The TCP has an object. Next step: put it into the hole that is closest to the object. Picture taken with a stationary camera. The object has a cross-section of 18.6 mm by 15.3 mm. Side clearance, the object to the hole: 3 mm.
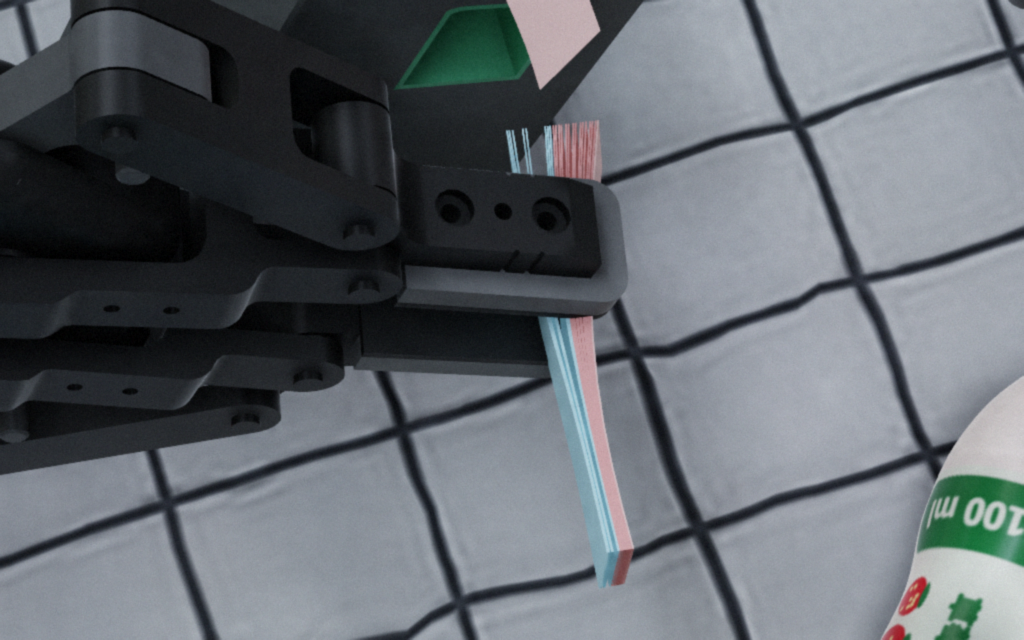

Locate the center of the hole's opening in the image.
[484, 45]
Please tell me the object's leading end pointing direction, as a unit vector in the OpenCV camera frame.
[-0.11, -0.91, 0.41]
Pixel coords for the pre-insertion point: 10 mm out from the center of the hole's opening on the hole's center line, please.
[500, 96]
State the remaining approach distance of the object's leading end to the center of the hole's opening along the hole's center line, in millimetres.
20 mm
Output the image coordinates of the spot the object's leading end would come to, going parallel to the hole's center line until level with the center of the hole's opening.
[522, 44]
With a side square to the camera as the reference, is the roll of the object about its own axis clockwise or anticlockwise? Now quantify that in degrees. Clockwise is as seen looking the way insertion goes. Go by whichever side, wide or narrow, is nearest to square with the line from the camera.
clockwise, 1°
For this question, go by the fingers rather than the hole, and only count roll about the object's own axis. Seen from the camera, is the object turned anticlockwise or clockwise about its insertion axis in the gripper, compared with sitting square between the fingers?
Anticlockwise
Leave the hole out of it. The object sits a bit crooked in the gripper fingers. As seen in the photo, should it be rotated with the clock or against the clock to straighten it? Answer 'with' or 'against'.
with
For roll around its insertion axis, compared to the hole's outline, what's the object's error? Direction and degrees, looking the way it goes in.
Counterclockwise 26°
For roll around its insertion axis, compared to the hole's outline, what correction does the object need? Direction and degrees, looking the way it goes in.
Clockwise 26°
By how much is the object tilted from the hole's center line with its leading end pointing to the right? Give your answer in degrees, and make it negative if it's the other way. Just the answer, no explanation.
9
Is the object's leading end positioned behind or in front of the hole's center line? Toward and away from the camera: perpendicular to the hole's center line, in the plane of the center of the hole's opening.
behind
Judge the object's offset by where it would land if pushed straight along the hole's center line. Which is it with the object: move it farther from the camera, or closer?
Move it closer to the camera, 4 mm.
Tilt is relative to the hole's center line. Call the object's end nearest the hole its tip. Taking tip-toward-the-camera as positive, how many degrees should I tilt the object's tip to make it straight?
3 degrees
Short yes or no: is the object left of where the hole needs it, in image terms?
No
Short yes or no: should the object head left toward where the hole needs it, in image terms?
Yes
